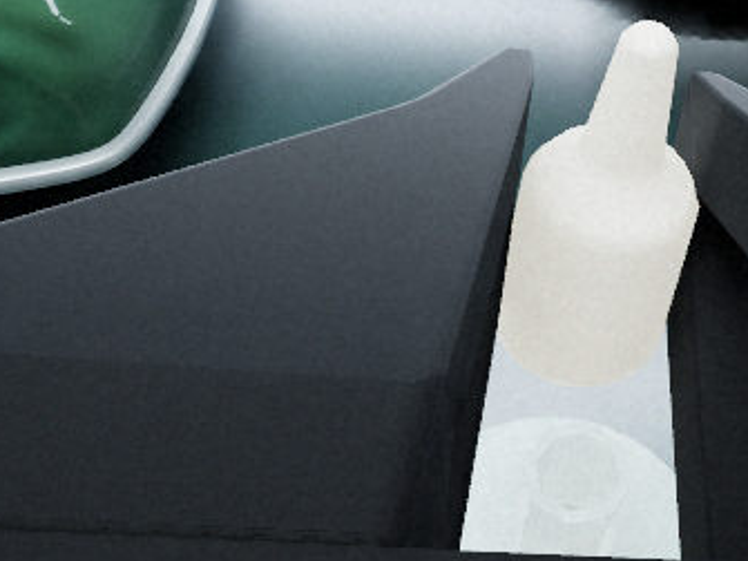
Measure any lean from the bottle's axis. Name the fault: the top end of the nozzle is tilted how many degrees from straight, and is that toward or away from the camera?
2 degrees away from the camera
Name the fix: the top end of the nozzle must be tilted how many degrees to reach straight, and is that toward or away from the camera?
2 degrees toward the camera
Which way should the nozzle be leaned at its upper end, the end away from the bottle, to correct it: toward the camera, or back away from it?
Toward the camera
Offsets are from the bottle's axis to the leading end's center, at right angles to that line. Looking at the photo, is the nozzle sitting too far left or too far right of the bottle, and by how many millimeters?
Too far left, 3.4 mm
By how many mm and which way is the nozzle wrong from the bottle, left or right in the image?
3.4 mm left
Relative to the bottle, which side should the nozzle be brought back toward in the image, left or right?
Right
